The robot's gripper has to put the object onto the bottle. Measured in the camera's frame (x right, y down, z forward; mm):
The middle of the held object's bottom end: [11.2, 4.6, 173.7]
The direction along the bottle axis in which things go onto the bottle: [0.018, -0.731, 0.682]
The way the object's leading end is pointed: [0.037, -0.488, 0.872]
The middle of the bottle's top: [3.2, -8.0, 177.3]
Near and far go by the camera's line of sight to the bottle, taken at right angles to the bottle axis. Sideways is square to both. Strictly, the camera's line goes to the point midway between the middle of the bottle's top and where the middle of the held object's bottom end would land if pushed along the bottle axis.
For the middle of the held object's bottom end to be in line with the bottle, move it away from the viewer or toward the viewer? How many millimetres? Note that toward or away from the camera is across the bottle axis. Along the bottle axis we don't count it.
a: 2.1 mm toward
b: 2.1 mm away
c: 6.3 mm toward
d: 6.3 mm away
c
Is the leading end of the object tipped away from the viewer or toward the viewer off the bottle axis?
away
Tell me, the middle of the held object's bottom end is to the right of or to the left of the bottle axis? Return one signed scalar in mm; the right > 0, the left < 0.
7.9
